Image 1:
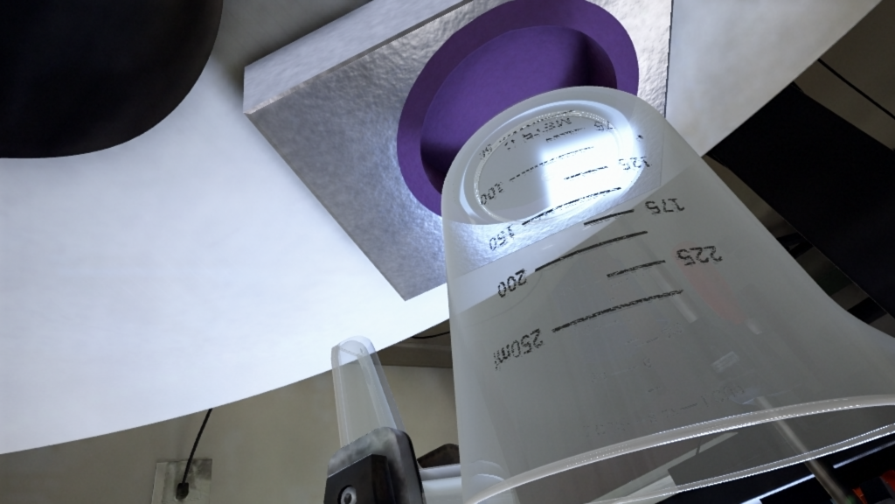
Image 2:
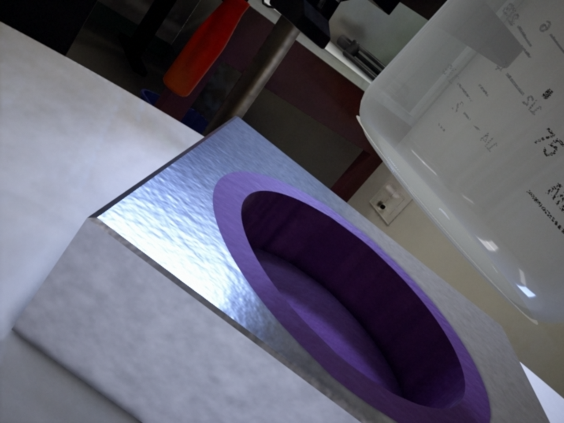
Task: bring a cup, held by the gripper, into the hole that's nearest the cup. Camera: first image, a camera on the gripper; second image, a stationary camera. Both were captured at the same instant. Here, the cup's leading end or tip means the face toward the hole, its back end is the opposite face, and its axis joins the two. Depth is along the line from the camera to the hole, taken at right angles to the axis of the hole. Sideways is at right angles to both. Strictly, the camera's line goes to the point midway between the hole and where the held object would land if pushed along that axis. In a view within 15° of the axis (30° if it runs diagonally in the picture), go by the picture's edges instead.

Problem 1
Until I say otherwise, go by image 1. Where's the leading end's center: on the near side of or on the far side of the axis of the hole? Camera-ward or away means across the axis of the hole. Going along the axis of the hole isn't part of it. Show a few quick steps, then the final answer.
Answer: Image 1: leading end at [547, 173], hole at [520, 133]
Image 2: leading end at [440, 217], hole at [356, 286]
Let g be the gap along the axis, d the offset away from image 1's camera, and s the offset to the right in image 1
s ≈ 0.0 mm
In image 1 it looks 14.9 mm out along the axis: 0.67 g + 0.75 d = 14.9
In image 2 it looks 25.3 mm out along the axis: 0.94 g + 0.28 d - 0.18 s = 25.3
Solving: g = 28.6 mm, d = -5.7 mm
Final answer: Near side
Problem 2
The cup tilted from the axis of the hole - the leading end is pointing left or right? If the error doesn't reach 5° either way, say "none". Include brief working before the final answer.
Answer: Leading end at [547, 173]
50 mm back along its center line: [605, 316]
If it were straight, that would be at [634, 303]
The difference has a component of 32.1 px left
At about 4.31 px/mm, that's 32.1 / 4.31 = 7.4 mm
Its back end leans asin(7.4 / 50) = 9° that way, so its leading end points right
Final answer: Right
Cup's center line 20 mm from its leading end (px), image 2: [510, 161]
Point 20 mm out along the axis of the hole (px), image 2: [408, 231]
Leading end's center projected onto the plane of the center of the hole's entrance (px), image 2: [360, 298]
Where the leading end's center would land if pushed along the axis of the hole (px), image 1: [513, 123]
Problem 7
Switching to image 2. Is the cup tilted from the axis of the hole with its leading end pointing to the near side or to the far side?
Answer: Near side
